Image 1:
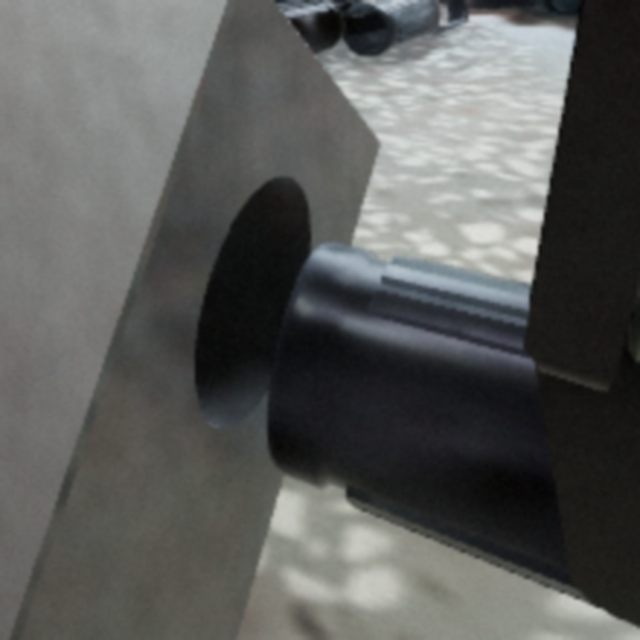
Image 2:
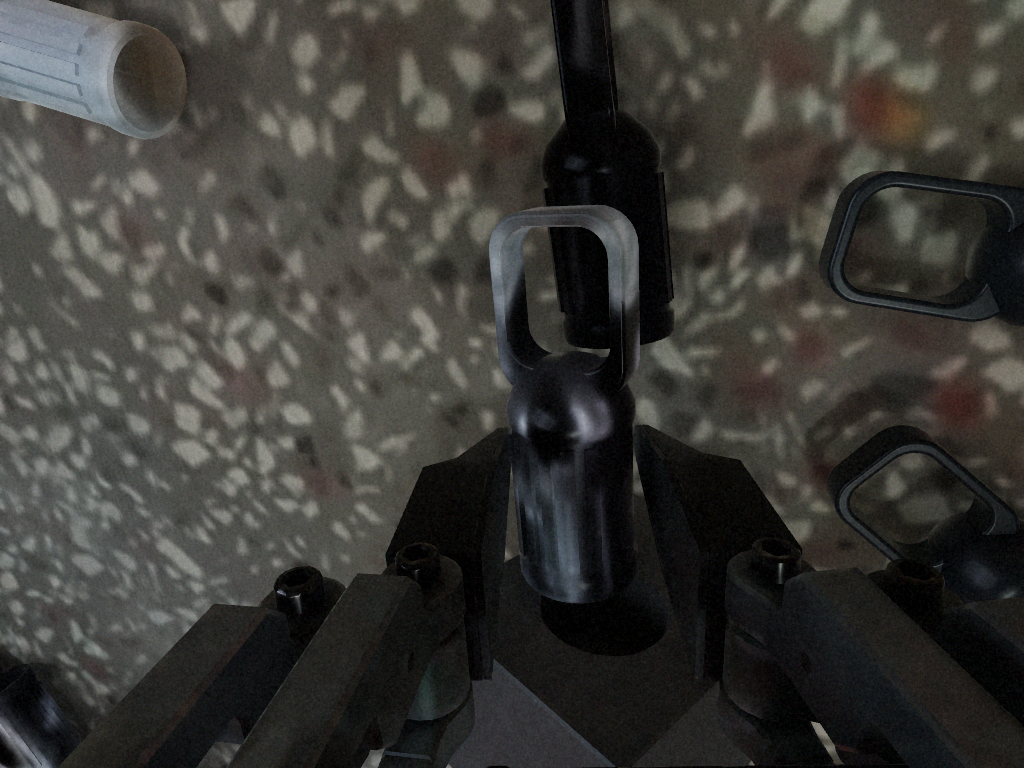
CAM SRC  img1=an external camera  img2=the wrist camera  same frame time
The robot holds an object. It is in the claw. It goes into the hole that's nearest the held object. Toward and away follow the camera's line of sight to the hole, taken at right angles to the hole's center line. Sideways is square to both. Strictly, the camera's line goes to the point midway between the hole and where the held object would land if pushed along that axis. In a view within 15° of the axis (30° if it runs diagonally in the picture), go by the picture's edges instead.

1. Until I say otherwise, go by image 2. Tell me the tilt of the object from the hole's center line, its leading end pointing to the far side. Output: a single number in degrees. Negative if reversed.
1
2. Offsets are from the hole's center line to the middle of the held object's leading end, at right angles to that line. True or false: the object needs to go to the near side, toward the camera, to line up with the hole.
True
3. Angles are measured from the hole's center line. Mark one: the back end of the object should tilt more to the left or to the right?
right
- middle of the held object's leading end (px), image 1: (307, 354)
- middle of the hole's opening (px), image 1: (259, 301)
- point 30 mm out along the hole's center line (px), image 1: (579, 416)
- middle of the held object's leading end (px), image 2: (578, 564)
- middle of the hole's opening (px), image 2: (603, 606)
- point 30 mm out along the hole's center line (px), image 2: (613, 487)
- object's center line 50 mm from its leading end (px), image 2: (569, 364)
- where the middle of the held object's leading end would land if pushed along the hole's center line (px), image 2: (578, 576)
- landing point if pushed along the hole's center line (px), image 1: (281, 344)
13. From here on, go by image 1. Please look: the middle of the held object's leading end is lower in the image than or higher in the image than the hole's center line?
lower
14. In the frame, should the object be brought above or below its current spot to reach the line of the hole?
Above
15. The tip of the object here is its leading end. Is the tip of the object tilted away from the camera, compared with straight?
No
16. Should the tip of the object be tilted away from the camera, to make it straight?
Yes
